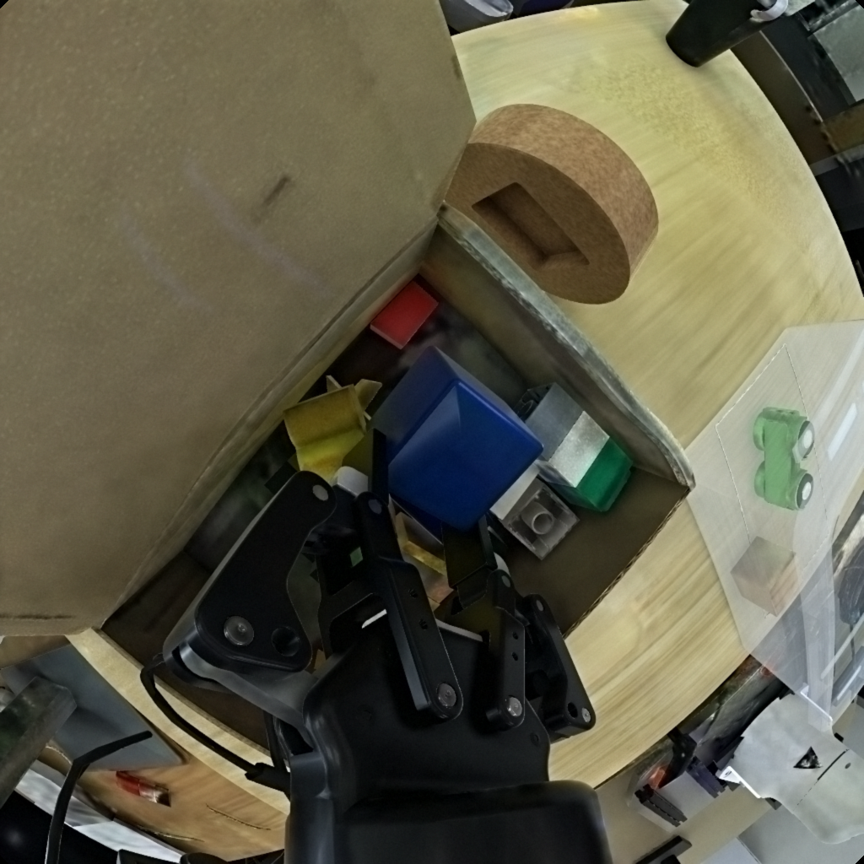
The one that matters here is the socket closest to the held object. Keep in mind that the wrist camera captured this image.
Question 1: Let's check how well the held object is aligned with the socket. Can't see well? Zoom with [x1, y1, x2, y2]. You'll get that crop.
[350, 90, 810, 550]
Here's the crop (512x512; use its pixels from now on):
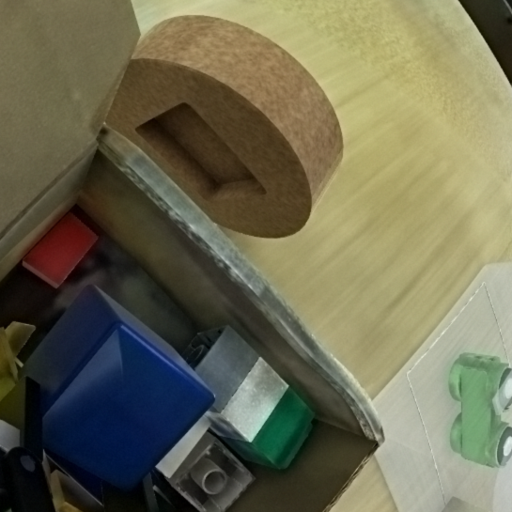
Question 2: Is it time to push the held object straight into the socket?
Not yet. Tilt the held object's back end 4° right and 13° toward the camera, pivoting on its leading end. Shift the held object 26.9 mm left and 11.8 mm away from the camera. Then push it straight in.
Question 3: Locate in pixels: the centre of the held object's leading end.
[152, 335]
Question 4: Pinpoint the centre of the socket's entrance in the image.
[198, 157]
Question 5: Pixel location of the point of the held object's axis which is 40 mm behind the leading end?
[82, 416]
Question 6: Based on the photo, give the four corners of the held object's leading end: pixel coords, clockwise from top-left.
[89, 280], [174, 348], [220, 398], [119, 318]
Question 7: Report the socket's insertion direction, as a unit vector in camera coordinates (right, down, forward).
[0.59, -0.81, -0.01]
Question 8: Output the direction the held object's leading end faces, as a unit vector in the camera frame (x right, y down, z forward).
[0.63, -0.74, -0.23]
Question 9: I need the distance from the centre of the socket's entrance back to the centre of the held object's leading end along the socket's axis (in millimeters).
75.8 mm
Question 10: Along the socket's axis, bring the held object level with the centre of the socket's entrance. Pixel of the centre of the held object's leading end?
[259, 185]
